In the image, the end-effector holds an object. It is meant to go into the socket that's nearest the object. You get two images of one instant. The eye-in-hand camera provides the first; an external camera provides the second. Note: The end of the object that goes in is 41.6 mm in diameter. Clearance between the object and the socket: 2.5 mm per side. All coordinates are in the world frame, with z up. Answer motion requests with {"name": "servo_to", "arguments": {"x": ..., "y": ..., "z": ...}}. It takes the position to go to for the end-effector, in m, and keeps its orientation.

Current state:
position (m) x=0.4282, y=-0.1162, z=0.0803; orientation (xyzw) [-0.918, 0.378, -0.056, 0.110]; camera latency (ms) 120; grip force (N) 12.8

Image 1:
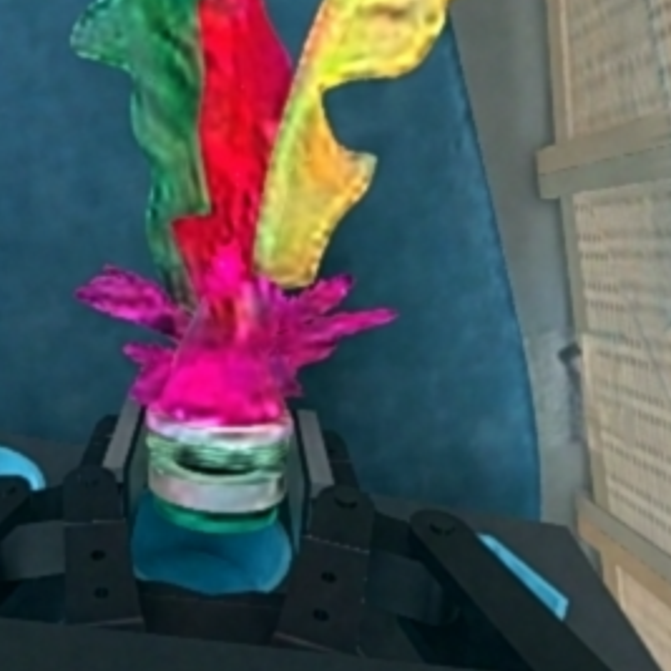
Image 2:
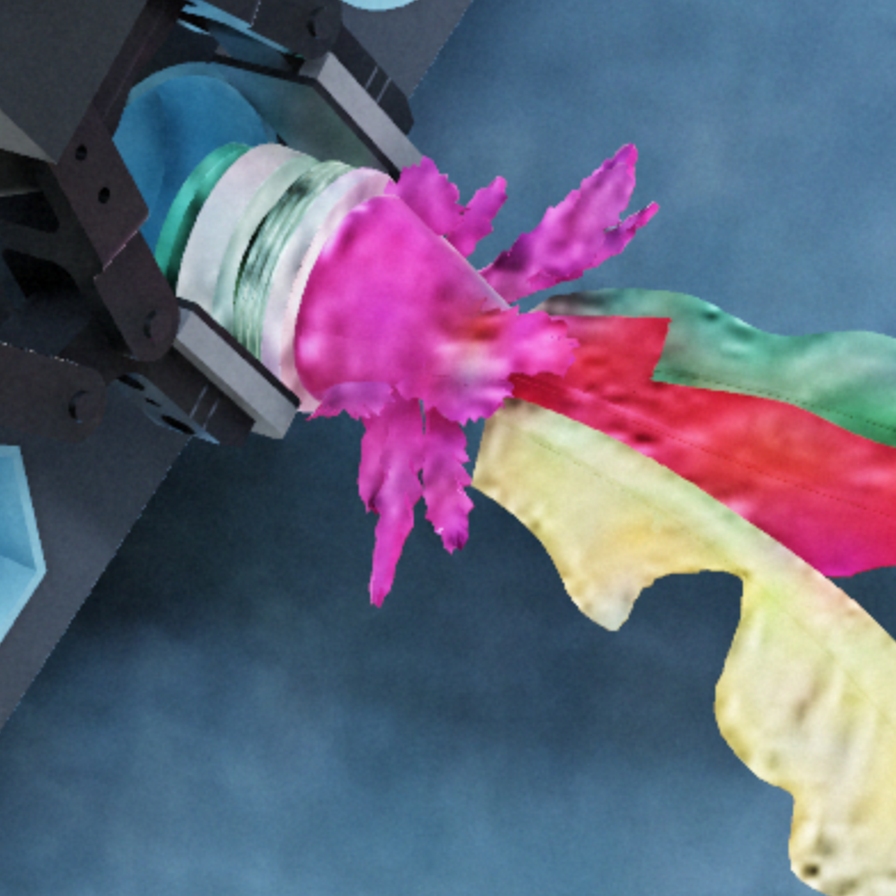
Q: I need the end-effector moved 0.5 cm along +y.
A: {"name": "servo_to", "arguments": {"x": 0.4282, "y": -0.1112, "z": 0.0803}}
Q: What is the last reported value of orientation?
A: [-0.918, 0.378, -0.056, 0.110]
